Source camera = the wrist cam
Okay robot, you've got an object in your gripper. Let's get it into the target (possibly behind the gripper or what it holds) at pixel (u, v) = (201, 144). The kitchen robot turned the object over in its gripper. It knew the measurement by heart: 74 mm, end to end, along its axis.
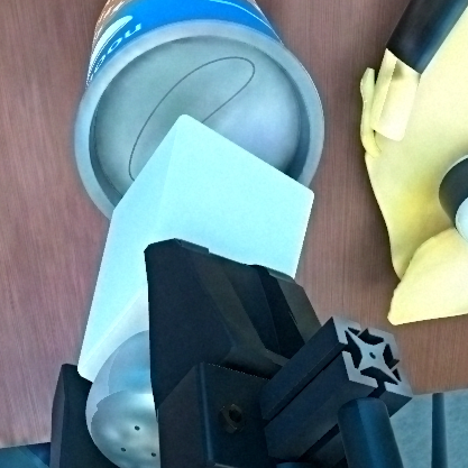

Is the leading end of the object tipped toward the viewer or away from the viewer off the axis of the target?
toward
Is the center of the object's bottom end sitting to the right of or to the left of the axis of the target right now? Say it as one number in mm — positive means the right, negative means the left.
-1.0
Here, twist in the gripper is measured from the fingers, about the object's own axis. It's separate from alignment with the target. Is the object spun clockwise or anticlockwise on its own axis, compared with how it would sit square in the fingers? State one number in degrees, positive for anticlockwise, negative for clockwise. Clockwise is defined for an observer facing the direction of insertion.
-2
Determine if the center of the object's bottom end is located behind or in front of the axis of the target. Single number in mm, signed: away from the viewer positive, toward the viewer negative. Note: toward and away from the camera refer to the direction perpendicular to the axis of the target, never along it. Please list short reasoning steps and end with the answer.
Leading end at (211, 201), target at (201, 144)
Gap along the axis ≈ 24.9 mm
Pushed straight in, it lands at (200, 156)
Its miss has a component of 11.4 px away from the viewer
Scale that way ≈ 3.4 px/mm
Offset = 11.4 / 3.4 = 3.4 mm
So: +3.4
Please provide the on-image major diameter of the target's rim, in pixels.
221
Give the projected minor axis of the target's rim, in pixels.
200
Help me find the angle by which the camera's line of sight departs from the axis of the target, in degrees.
26
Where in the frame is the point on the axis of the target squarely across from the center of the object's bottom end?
(212, 188)
